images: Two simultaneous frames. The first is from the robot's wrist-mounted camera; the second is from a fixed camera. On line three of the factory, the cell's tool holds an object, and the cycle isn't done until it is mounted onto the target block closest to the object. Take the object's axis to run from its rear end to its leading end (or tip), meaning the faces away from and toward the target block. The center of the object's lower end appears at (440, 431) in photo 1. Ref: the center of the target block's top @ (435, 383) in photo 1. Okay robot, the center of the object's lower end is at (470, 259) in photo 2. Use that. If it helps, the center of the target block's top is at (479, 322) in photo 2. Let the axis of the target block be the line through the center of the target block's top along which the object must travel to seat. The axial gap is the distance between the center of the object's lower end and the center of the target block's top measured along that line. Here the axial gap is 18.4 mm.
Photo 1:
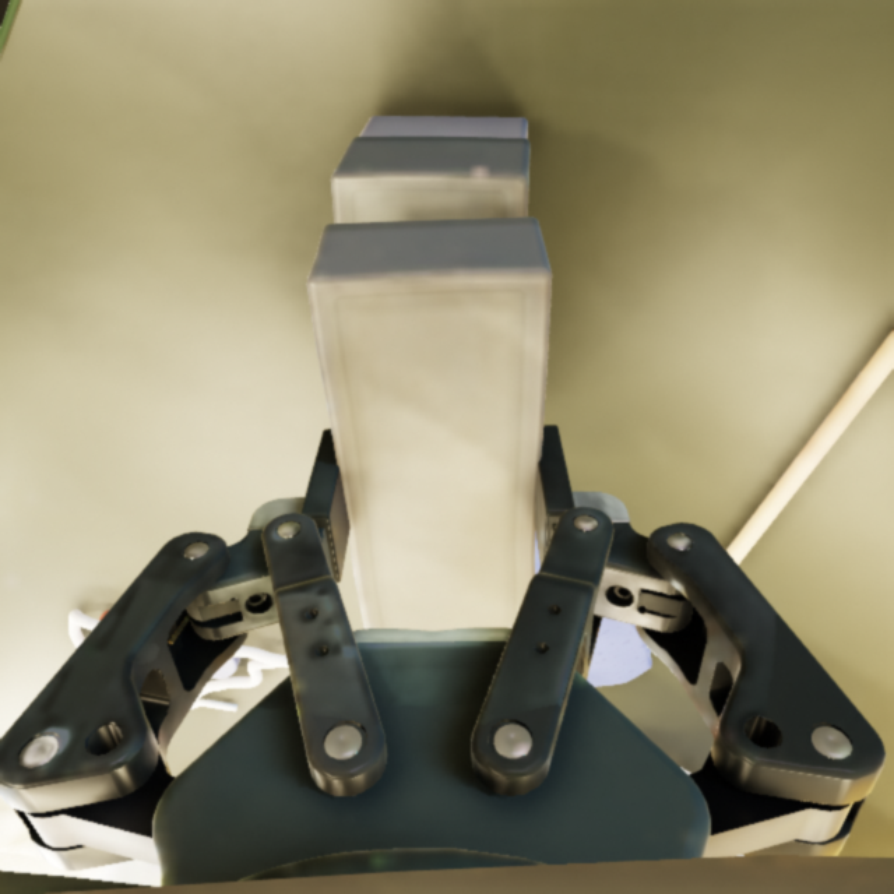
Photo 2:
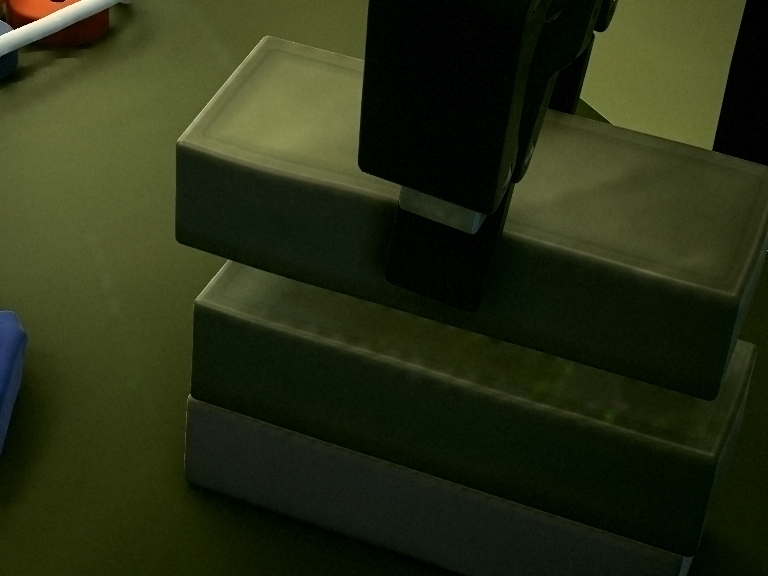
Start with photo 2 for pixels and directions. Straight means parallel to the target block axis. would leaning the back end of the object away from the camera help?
yes

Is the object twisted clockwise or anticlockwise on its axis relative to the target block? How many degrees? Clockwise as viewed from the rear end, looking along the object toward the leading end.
anticlockwise, 1°

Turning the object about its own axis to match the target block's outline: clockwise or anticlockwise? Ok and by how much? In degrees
clockwise, 1°

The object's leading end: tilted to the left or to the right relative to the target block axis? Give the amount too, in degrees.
right, 1°

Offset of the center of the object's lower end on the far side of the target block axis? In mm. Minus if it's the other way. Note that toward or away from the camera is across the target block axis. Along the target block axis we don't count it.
-2.8

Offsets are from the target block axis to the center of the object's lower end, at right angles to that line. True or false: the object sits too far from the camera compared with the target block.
False
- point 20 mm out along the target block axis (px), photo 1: (426, 424)
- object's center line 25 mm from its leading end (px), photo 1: (440, 490)
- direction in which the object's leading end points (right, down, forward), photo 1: [-0.01, -0.63, 0.77]
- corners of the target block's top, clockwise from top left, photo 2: (277, 204), (763, 341), (718, 461), (190, 302)
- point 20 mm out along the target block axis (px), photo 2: (490, 250)
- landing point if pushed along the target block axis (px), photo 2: (460, 325)
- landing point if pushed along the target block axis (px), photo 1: (447, 393)

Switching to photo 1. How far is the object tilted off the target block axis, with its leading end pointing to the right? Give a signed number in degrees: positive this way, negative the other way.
-6
